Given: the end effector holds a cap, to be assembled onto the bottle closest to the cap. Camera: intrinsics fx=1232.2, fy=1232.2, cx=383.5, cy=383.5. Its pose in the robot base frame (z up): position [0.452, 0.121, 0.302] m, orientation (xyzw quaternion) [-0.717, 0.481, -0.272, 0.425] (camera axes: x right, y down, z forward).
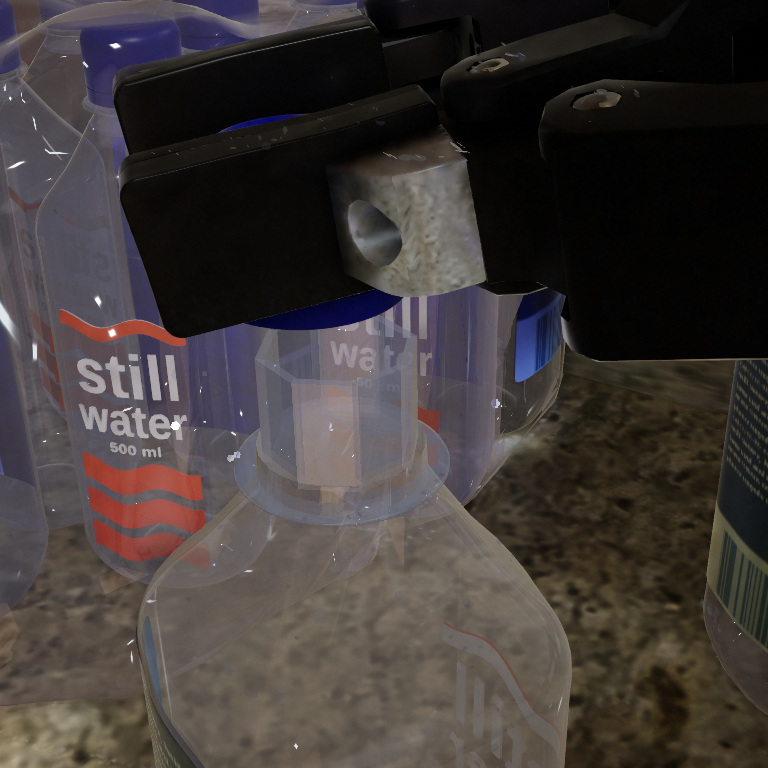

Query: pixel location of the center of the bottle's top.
(337, 347)
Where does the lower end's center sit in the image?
(307, 282)
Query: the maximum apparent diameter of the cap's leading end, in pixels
210
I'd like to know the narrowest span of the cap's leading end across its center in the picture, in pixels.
89
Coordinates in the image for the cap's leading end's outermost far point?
(306, 241)
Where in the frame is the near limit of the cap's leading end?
(308, 331)
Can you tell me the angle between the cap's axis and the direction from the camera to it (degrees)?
65
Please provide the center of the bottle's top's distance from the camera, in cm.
17.8 cm
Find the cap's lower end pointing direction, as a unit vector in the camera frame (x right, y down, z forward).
[0.02, 0.87, 0.50]
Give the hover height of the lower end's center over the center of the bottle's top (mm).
10
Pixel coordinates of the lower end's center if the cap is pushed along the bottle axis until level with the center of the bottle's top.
(310, 348)
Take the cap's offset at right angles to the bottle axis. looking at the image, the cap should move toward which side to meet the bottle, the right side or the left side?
the right side
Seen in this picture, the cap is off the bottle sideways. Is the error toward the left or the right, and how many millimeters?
Toward the left, 4 mm
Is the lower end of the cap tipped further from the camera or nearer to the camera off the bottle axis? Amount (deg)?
1° further
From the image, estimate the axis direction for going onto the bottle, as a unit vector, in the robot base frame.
[0.00, 0.00, -1.00]
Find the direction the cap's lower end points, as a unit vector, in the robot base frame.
[0.01, 0.01, -1.00]
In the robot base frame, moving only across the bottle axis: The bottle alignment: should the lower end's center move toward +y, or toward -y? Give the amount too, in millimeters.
3 mm -y
